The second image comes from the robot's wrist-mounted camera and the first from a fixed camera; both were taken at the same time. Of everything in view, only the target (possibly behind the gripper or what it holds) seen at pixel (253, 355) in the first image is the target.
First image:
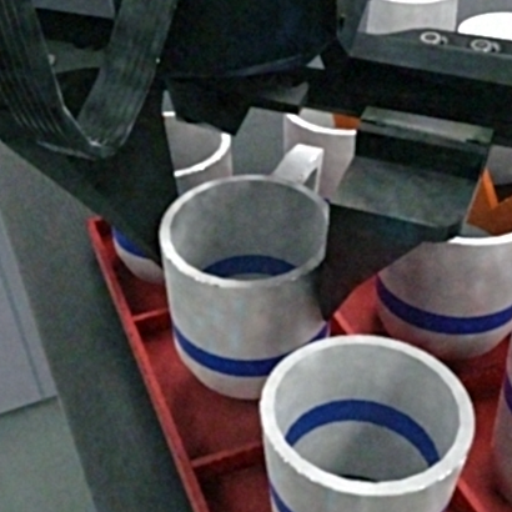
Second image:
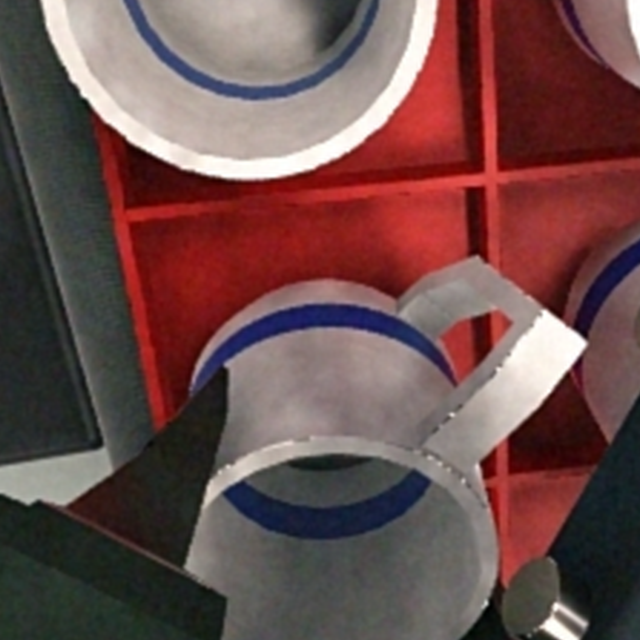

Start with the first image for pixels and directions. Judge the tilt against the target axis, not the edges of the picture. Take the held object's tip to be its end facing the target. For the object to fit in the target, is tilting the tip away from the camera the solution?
No
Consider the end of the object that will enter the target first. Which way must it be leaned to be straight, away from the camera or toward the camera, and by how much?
Toward the camera, 4°
